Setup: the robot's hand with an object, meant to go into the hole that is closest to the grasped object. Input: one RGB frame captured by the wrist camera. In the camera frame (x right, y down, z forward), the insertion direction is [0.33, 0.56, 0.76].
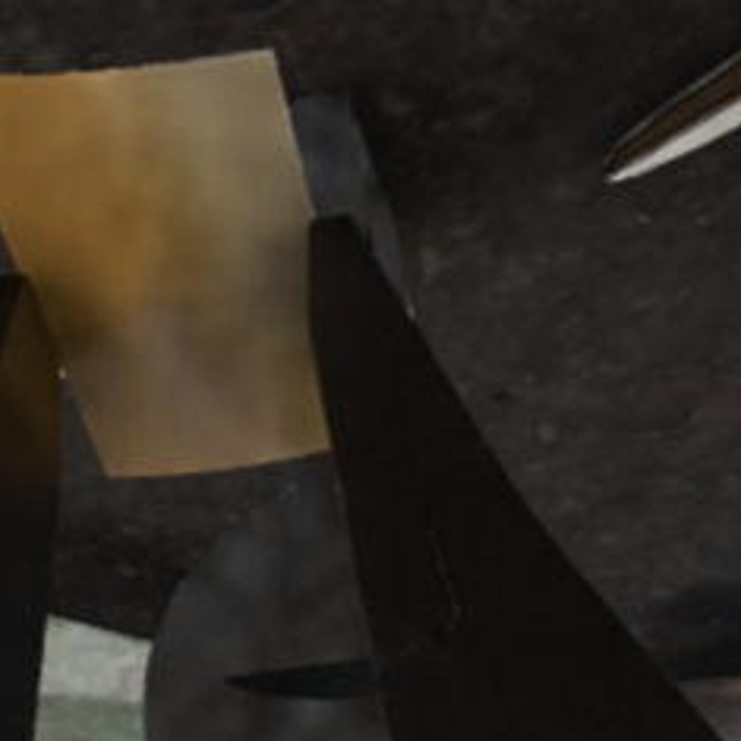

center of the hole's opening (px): [364, 678]
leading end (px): [238, 466]
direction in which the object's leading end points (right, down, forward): [0.32, 0.78, 0.54]

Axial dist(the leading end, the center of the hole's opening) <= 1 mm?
no
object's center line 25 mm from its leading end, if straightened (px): [159, 339]
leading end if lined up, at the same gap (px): [314, 600]
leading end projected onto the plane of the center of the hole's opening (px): [292, 551]

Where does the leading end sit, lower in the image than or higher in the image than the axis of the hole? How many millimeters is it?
higher, 15.5 mm

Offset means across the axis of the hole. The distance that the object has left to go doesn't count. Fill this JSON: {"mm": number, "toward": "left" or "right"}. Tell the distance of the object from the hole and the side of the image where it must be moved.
{"mm": 6.9, "toward": "right"}

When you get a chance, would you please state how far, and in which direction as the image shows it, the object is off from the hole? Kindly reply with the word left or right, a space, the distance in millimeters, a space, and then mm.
left 6.9 mm

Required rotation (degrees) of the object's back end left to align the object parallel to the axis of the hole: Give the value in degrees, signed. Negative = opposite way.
-1

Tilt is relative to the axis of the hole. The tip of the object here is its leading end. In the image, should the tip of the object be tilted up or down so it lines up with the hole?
up
